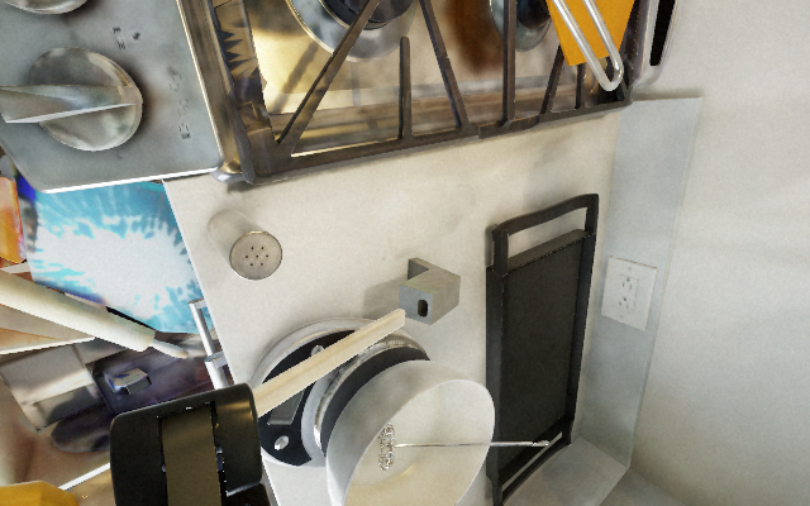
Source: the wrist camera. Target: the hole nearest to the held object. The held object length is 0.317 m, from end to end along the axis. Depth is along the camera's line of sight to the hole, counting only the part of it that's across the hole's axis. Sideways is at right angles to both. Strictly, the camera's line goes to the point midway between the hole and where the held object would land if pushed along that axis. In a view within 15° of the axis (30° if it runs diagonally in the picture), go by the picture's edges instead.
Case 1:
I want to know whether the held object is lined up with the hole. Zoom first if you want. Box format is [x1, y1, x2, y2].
[330, 250, 460, 380]
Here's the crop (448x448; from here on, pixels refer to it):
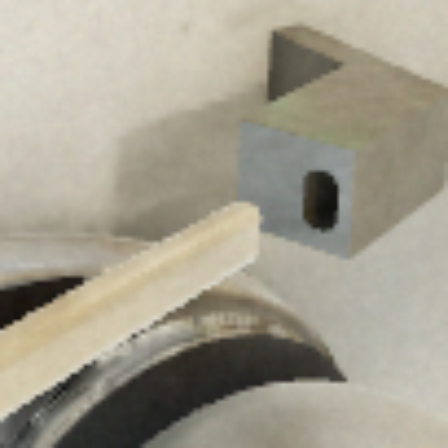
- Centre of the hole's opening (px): (320, 200)
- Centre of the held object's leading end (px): (250, 227)
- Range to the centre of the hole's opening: 32.2 cm
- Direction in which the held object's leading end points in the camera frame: [0.56, -0.18, 0.81]
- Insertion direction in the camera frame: [0.55, -0.21, 0.81]
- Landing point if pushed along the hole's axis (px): (296, 198)
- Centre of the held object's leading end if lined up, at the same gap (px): (275, 230)
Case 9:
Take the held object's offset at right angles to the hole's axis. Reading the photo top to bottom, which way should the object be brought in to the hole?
Toward the bottom
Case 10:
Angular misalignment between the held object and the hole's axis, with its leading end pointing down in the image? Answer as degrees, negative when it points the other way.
+1.7
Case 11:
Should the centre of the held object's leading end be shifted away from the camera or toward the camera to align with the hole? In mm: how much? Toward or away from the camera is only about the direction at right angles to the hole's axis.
Toward, 6 mm
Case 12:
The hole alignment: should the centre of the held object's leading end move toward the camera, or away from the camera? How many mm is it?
Toward, 6 mm
